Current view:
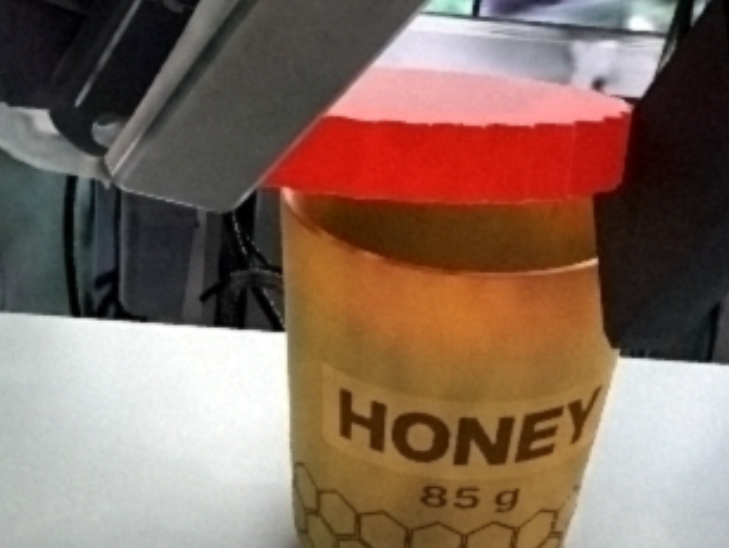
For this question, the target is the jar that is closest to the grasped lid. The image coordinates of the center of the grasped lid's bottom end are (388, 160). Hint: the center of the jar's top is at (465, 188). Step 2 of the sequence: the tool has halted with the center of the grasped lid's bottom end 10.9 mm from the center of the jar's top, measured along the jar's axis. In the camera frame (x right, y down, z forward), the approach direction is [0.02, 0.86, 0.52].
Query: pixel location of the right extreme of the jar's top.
(660, 205)
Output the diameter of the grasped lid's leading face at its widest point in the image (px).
464
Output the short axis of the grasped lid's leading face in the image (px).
74
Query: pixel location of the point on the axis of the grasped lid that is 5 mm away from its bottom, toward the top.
(393, 115)
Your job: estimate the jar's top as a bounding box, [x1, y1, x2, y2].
[279, 117, 659, 276]
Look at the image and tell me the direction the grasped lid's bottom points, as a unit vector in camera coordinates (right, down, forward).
[-0.03, 0.96, 0.28]
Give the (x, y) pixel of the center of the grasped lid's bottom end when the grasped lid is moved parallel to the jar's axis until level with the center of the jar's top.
(380, 246)
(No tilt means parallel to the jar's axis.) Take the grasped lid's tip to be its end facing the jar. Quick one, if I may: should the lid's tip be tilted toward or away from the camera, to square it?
Away
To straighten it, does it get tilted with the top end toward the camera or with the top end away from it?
Top toward
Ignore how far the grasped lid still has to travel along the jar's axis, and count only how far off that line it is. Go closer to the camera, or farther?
Farther.
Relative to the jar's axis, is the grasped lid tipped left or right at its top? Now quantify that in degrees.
1 deg left
